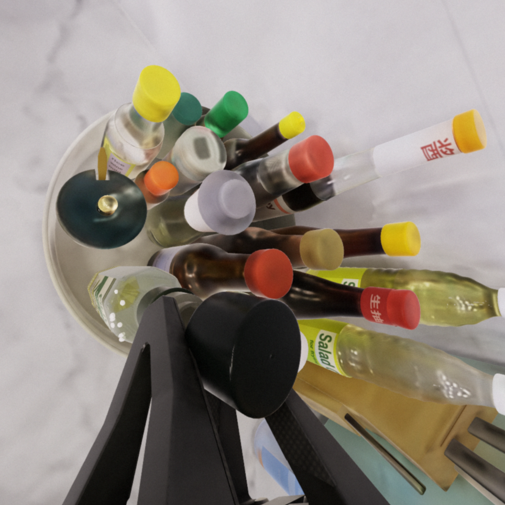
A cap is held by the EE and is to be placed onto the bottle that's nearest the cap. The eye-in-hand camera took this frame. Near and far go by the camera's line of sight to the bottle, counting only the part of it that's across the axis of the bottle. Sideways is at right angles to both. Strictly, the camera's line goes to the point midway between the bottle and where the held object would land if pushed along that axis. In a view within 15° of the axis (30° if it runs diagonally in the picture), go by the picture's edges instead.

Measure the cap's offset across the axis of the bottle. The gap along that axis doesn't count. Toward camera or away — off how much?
2 mm toward the camera.
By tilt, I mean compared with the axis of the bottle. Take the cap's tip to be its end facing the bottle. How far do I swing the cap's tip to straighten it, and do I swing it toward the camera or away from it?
10°, away from the camera
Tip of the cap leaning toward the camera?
Yes
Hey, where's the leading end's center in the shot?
(221, 337)
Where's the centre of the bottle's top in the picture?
(193, 325)
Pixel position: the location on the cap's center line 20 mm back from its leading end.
(266, 354)
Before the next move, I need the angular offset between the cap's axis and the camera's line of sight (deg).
43 degrees
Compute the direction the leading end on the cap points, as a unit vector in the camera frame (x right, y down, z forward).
[-0.67, 0.08, 0.73]
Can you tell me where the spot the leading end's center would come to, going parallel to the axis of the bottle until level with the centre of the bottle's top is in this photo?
(190, 322)
